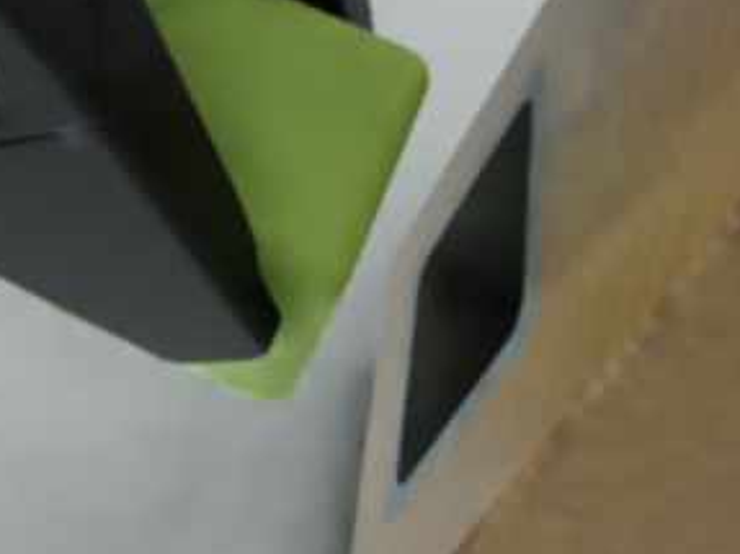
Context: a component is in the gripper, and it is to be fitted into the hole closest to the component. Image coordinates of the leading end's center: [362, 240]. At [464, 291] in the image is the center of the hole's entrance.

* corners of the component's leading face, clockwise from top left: [443, 54], [344, 294], [285, 416], [375, 198]
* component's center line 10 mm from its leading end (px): [260, 196]
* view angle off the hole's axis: 75°
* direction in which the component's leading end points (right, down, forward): [0.92, 0.39, -0.04]
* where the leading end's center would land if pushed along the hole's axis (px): [464, 275]
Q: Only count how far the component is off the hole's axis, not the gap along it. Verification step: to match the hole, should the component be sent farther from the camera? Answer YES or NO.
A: NO
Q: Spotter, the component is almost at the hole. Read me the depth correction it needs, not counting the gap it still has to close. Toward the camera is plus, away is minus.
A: +2 mm
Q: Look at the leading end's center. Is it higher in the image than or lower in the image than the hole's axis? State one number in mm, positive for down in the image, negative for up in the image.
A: -1
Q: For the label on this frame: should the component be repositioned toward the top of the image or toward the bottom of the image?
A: Bottom
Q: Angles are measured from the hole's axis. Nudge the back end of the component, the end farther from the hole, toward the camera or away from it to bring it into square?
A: Toward the camera
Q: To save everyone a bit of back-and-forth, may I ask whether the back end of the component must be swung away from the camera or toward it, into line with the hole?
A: Toward
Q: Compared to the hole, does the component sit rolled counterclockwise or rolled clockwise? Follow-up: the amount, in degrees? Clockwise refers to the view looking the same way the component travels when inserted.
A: clockwise, 13°
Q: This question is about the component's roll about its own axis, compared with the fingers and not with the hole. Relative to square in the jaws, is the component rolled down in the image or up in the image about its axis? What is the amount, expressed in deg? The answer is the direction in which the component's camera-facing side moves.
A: down, 11°
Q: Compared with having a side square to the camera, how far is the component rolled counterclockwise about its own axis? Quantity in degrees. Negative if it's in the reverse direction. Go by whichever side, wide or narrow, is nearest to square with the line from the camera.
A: 31
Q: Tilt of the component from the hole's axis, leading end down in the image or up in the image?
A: down
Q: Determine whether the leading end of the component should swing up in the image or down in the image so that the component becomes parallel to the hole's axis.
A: up
